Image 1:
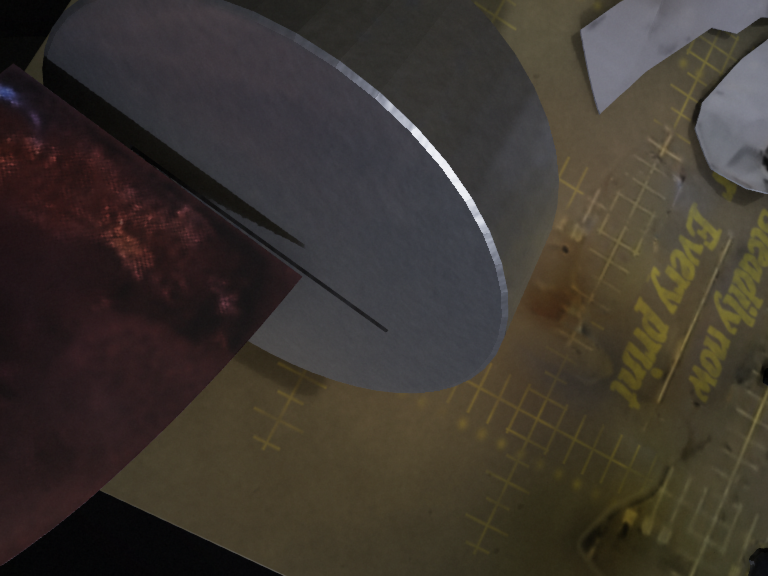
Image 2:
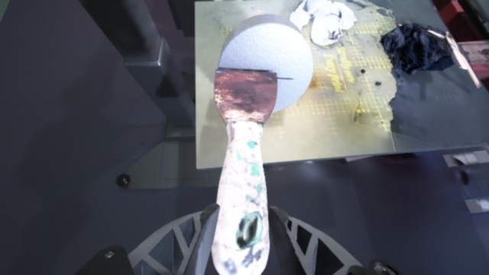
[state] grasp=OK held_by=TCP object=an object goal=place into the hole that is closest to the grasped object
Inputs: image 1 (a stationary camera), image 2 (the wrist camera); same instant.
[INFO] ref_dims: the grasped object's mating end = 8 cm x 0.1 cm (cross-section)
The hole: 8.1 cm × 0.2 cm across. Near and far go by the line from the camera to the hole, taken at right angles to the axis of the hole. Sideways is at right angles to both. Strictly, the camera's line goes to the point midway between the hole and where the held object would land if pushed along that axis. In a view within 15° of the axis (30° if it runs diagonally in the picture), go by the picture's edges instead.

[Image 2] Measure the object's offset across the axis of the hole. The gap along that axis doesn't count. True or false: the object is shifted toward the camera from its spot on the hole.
True

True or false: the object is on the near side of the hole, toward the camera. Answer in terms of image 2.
True

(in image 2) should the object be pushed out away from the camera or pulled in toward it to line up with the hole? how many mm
pushed out away from the camera, 16.0 mm

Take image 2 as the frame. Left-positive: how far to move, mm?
-24.4 mm

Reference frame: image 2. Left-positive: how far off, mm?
24.4 mm
